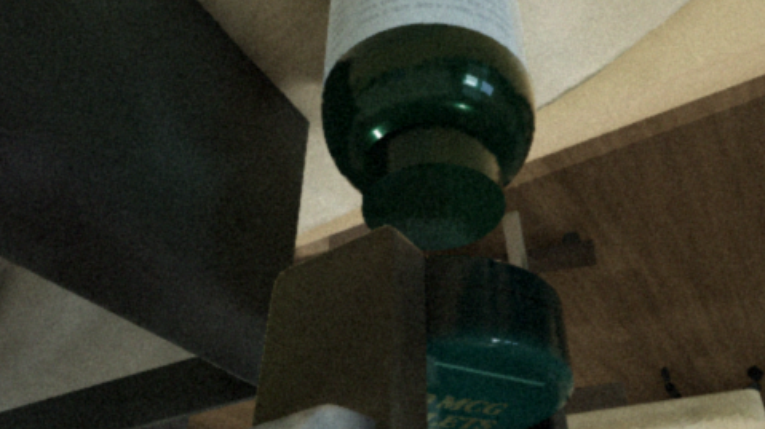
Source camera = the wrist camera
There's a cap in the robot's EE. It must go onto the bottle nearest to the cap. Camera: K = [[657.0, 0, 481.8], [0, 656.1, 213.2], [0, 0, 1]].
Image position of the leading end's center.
[440, 321]

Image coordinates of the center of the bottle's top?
[434, 210]

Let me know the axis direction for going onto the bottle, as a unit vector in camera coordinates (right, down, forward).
[-0.08, -0.80, 0.60]

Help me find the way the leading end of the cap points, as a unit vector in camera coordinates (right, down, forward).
[-0.08, -0.79, 0.61]

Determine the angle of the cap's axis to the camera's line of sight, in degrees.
62 deg

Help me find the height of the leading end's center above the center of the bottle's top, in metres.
0.0342 m

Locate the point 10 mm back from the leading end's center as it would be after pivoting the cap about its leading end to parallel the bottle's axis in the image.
[443, 380]

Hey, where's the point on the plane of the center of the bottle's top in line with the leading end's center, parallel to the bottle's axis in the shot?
[433, 163]

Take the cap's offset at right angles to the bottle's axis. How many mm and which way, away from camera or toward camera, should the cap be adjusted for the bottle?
14.9 mm away from the camera.

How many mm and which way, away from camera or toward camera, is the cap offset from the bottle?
14.9 mm toward the camera.

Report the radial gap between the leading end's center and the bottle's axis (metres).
0.0149 m
